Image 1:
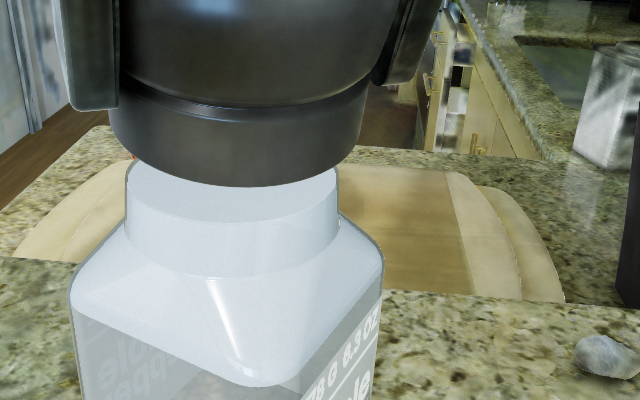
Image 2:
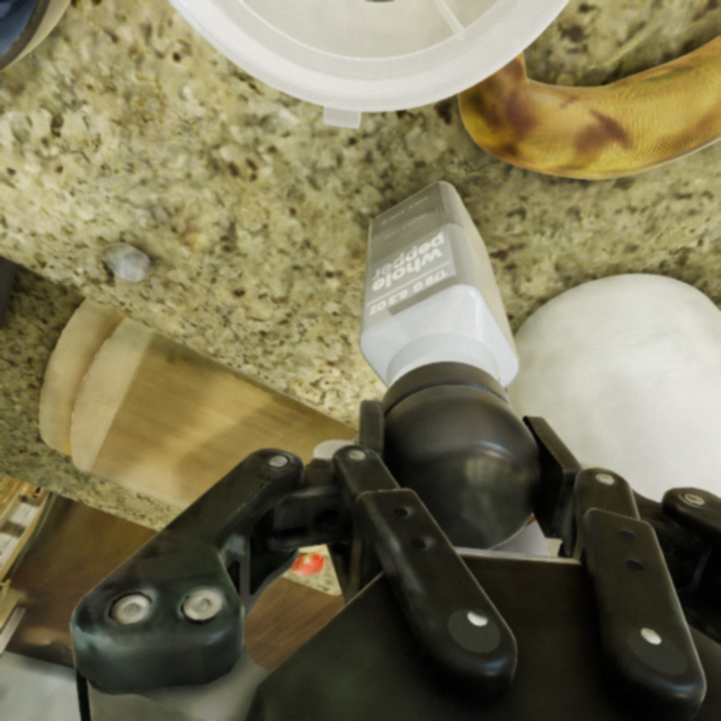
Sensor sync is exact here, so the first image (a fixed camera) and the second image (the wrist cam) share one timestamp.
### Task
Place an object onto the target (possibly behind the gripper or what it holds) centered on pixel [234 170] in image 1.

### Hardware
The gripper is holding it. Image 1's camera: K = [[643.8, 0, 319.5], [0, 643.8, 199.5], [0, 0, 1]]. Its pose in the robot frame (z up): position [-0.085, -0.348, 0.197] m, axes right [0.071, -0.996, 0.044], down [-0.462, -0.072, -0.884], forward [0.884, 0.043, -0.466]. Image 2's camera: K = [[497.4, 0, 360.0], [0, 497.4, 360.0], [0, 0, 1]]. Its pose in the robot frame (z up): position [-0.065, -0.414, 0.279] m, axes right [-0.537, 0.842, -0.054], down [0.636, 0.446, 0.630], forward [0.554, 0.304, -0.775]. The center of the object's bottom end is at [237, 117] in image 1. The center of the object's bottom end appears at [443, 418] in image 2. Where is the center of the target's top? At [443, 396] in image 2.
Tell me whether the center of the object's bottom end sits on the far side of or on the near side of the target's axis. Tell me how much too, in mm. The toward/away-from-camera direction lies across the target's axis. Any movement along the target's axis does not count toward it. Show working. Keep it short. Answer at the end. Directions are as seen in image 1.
Image 1: leading end at [237, 117], target at [234, 170]
Image 2: leading end at [443, 418], target at [443, 396]
Let g be the gap along the axis, d the offset away from image 1's camera, and s the offset to the right in image 1
s ≈ 0.8 mm
In image 1 it looks 10.2 mm out along the axis: 0.9 g + 0.43 d = 10.2
In image 2 it looks -0.8 mm across the axis (right is positive): -0.53 d - 0.85 s = -0.8
Solving: g = 11.2 mm, d = 0.2 mm
Final answer: far side, 0.2 mm
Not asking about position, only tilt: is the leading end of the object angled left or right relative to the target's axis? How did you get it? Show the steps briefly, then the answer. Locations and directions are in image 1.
Leading end at [237, 117]
20 mm back along its center line: [241, 16]
If it were straight, that would be at [235, 11]
The difference has a component of 5.4 px right
At about 5.73 px/mm, that's 5.4 / 5.73 = 0.9 mm
Its rear end leans asin(0.9 / 20) = 3° that way, so its leading end points left
Final answer: left
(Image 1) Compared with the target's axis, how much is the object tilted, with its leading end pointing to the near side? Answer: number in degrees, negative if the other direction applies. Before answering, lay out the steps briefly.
If it were straight, the object would be seen about 69° from end-on
It's seen about 60° from end-on
Its rear end leans 69 - 60 = 9° to the near side, so its leading end points to the far side
Final answer: -9
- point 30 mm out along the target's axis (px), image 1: [231, 17]
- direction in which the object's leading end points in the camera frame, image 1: [-0.11, 0.80, 0.60]
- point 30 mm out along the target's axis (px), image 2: [450, 459]
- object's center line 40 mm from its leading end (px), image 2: [458, 500]
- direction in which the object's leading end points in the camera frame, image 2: [0.04, -0.49, 0.87]
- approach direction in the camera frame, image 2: [0.05, -0.63, 0.77]
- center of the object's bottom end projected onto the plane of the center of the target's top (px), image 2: [441, 396]
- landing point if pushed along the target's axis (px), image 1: [238, 169]
